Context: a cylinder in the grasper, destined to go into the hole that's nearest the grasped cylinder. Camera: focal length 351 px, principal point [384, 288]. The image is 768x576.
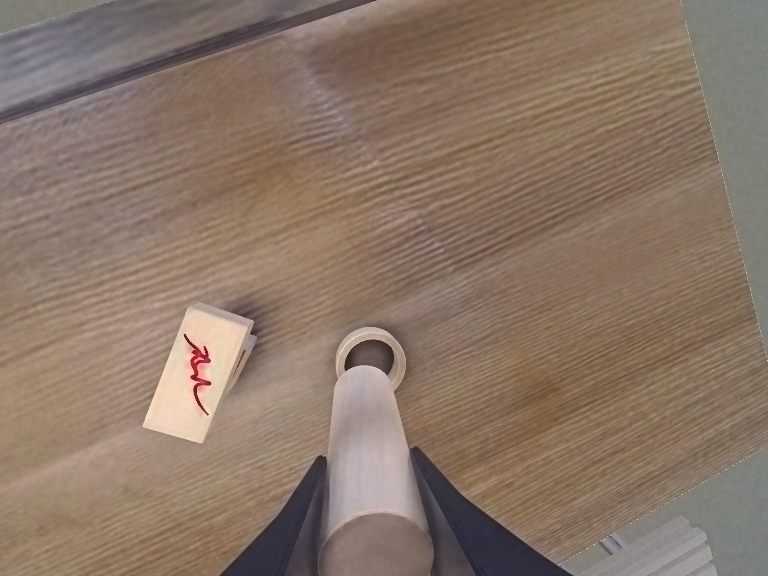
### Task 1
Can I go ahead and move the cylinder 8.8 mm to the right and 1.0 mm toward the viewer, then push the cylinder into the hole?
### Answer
Not yet. Tilt the cylinder's back end 5° to the right and 4° toward the viewer, pivoting on its leading end. Then make that move, and slide it straight in.

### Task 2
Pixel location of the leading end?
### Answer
[363, 393]

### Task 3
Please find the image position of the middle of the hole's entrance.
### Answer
[371, 366]

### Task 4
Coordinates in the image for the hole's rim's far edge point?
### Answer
[380, 392]

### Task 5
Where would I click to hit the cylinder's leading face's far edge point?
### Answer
[372, 418]

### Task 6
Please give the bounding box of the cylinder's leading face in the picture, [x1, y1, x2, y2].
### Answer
[333, 365, 392, 419]

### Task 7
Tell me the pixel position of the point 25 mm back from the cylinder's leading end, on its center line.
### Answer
[365, 420]

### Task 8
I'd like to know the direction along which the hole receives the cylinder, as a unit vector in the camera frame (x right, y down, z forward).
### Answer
[-0.16, -0.10, 0.98]

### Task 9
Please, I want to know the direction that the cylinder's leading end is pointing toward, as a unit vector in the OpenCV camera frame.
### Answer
[-0.09, -0.18, 0.98]

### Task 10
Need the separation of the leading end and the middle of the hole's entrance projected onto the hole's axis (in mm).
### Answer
30.2

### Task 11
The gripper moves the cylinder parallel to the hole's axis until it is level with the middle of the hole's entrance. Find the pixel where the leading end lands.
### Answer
[358, 373]

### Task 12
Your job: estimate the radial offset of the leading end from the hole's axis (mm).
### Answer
8.9
